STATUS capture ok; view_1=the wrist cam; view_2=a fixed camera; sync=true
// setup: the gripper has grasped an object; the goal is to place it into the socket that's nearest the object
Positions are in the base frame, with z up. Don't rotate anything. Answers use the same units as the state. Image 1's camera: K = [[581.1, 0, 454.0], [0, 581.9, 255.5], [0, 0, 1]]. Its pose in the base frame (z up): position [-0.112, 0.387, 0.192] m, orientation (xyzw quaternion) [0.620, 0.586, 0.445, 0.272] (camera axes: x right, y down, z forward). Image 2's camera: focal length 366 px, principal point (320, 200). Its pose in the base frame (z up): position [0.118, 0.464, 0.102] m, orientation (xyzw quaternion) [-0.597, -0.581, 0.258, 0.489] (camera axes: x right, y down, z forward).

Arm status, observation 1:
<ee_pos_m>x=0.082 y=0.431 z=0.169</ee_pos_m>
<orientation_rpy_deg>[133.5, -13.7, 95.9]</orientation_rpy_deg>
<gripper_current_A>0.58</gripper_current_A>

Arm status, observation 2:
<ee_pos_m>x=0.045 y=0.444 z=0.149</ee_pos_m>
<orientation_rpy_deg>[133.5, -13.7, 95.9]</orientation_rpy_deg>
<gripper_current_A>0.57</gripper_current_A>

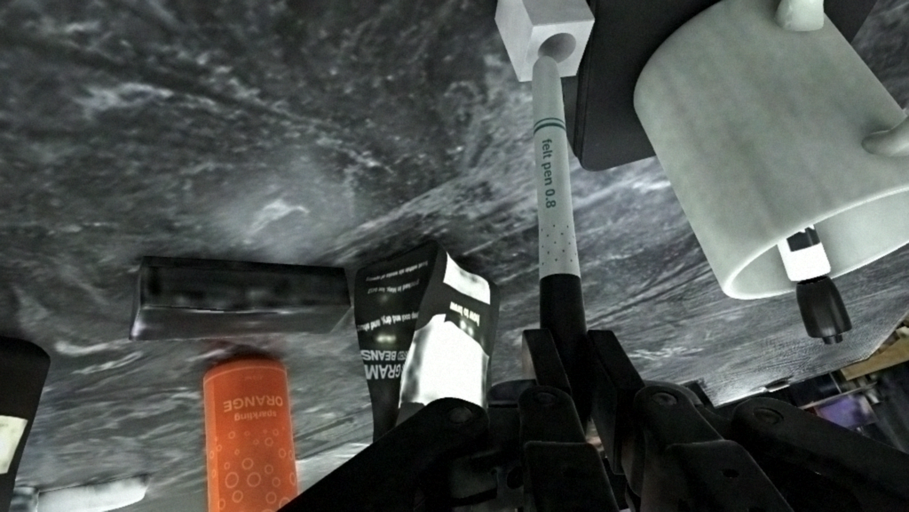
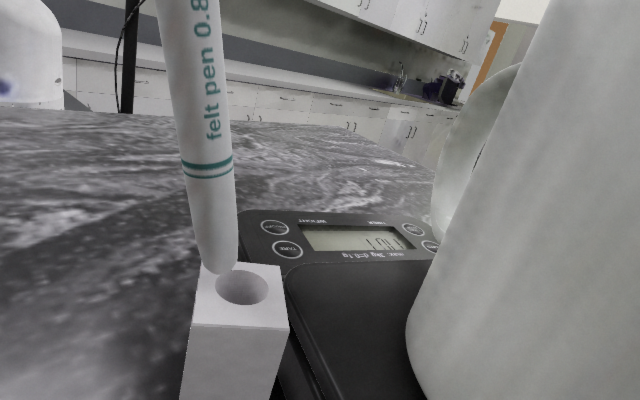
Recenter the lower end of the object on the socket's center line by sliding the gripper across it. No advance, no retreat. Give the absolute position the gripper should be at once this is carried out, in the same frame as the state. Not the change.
x=0.045 y=0.450 z=0.149
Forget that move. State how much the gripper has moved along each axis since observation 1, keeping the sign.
x=-0.037 y=0.013 z=-0.020
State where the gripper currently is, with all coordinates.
x=0.045 y=0.444 z=0.149
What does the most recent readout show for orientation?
[133.5, -13.7, 95.9]
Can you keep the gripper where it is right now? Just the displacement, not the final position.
x=0.000 y=0.000 z=0.000
